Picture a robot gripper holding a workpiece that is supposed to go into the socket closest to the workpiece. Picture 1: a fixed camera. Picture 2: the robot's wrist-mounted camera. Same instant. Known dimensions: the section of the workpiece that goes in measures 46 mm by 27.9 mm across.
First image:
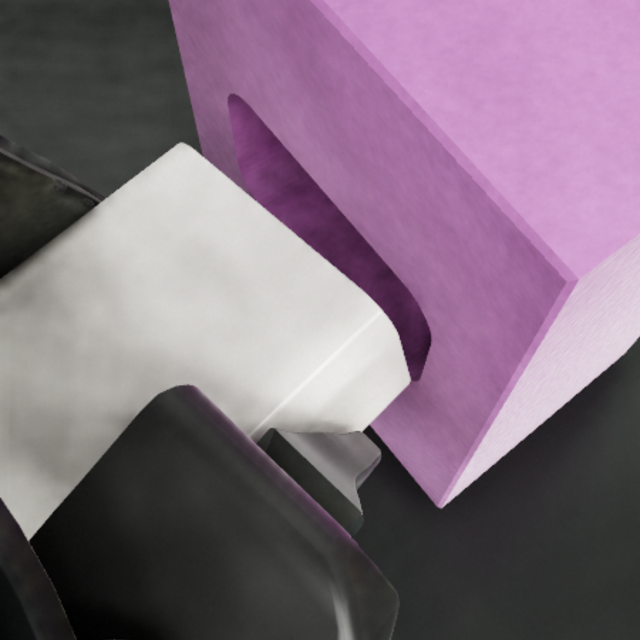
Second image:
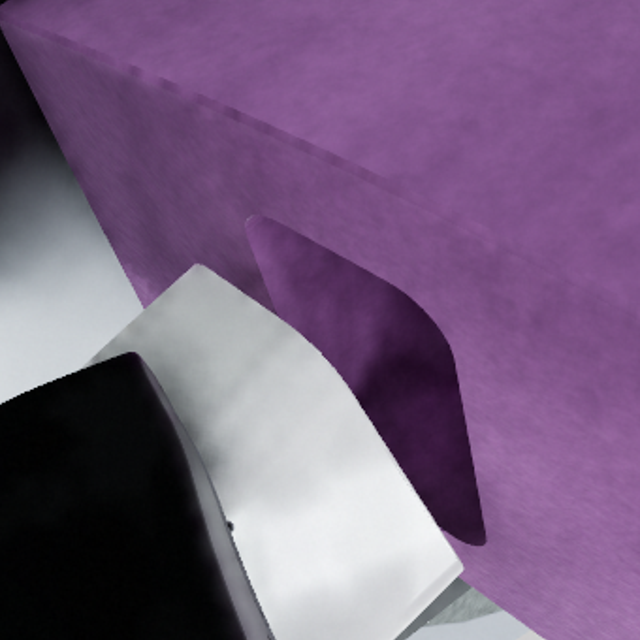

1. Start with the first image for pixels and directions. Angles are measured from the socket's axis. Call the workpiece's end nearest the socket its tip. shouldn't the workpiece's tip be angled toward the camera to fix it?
no
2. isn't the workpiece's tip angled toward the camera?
yes
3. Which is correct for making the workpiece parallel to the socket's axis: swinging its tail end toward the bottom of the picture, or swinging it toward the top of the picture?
Up
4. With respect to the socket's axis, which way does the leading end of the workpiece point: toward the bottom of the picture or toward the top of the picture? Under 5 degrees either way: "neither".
Up
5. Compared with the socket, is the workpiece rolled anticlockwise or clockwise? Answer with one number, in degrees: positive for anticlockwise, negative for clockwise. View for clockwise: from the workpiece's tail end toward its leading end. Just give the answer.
+9
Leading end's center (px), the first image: (297, 266)
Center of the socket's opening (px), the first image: (326, 244)
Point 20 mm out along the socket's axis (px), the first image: (209, 317)
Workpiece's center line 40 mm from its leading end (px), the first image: (68, 462)
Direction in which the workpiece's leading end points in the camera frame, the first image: [0.65, -0.66, 0.38]
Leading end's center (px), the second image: (337, 425)
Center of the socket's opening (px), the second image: (374, 397)
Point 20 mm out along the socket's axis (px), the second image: (248, 519)
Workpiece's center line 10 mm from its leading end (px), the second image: (273, 487)
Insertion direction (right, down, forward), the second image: [0.67, -0.68, 0.30]
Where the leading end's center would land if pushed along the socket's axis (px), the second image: (369, 394)
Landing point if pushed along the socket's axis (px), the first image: (326, 247)
